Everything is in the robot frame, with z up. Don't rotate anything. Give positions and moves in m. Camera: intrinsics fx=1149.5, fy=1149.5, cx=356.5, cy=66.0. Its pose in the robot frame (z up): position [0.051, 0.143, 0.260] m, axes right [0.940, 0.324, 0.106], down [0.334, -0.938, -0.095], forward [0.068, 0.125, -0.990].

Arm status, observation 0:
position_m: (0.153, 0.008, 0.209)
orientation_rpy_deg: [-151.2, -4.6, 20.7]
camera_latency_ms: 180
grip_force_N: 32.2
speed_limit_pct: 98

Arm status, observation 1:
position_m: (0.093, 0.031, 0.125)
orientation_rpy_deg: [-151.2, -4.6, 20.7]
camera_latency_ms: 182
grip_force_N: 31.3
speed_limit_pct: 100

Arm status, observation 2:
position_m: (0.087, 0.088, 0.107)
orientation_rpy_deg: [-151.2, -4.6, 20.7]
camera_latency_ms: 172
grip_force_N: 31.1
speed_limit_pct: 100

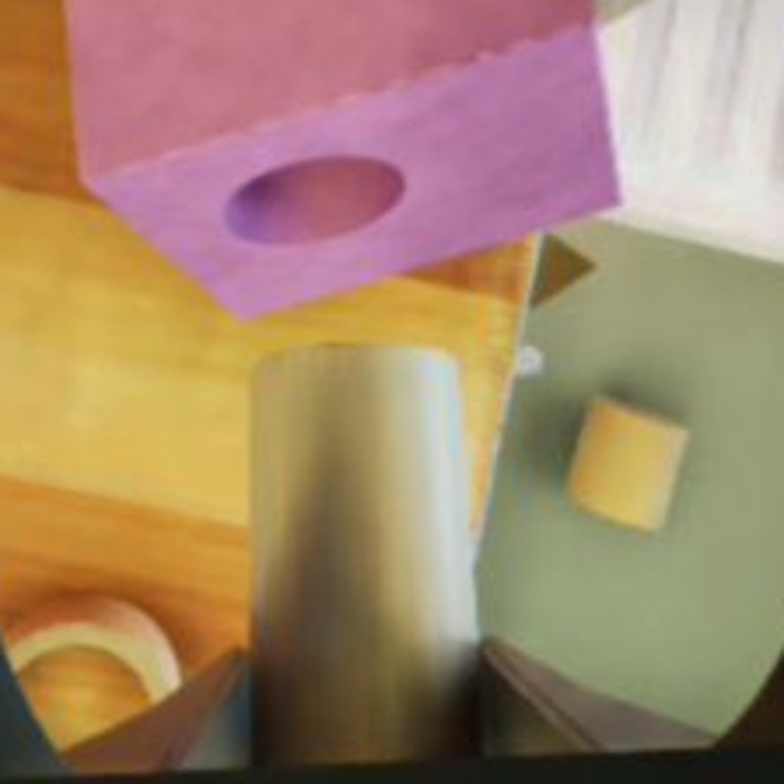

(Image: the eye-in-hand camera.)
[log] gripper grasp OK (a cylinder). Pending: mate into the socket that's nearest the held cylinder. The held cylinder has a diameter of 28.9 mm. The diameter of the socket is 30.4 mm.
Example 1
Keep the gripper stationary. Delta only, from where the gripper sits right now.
(0.000, 0.000, 0.000)
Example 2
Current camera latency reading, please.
172 ms
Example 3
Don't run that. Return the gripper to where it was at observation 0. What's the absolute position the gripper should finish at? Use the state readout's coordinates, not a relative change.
(0.153, 0.008, 0.209)
